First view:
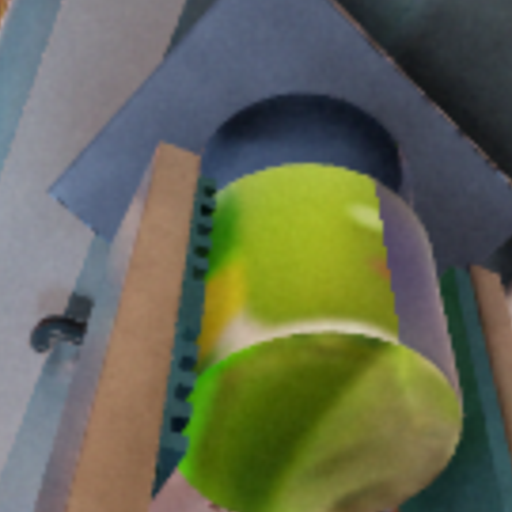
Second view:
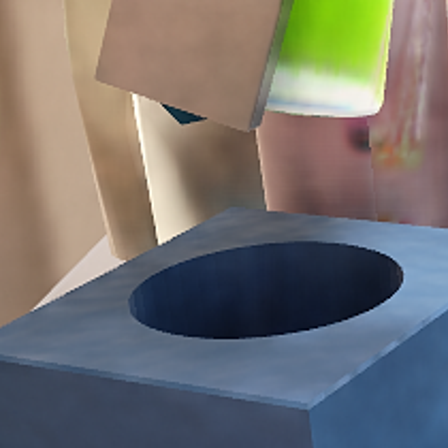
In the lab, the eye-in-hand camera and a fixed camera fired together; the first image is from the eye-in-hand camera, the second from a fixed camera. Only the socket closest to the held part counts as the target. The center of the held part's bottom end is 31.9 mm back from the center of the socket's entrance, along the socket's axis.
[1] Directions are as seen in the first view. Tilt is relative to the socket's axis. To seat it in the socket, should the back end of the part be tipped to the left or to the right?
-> left

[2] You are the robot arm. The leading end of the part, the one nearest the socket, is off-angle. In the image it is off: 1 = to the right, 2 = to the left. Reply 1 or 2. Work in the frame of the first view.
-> 2

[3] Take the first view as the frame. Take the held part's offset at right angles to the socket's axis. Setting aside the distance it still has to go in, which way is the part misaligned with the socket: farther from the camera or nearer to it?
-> Farther

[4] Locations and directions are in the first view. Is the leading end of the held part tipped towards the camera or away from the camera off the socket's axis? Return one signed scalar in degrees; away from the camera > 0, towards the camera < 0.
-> -16.0

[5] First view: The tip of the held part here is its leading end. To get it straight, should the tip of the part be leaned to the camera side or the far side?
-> Lean it 16.0° to the far side.
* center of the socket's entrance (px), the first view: (301, 205)
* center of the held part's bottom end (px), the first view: (302, 272)
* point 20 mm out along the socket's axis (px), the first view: (303, 241)
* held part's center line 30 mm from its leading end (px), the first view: (315, 417)
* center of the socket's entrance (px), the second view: (266, 287)
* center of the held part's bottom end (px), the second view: (248, 88)
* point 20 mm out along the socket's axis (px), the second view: (251, 165)
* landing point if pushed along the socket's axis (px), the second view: (273, 286)
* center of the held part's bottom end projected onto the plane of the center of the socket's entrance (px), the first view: (300, 210)
